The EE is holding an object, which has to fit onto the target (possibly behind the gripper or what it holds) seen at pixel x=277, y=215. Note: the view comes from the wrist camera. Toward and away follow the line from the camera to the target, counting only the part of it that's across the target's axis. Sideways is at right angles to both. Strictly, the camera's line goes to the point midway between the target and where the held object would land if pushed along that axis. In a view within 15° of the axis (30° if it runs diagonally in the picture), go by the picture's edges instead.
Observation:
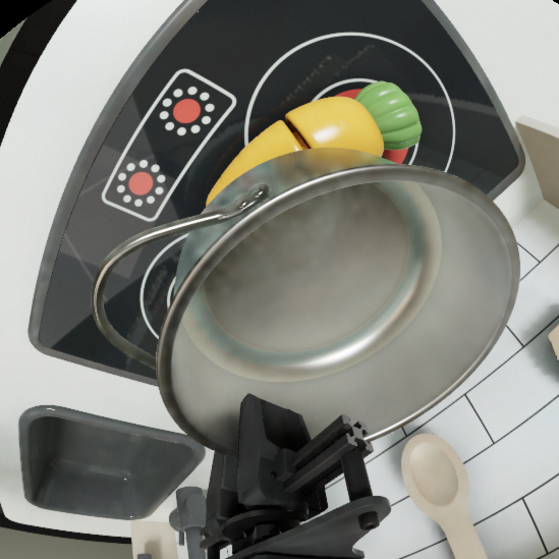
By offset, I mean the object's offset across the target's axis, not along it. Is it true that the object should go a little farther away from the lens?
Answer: No
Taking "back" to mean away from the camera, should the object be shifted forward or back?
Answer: forward
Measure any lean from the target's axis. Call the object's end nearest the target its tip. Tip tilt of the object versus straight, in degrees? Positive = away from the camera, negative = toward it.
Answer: -1.7°
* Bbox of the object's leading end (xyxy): [194, 160, 414, 355]
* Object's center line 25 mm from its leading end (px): [335, 311]
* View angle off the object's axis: 38.1 deg
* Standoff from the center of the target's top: 39 mm
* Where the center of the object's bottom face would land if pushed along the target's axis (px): [290, 236]
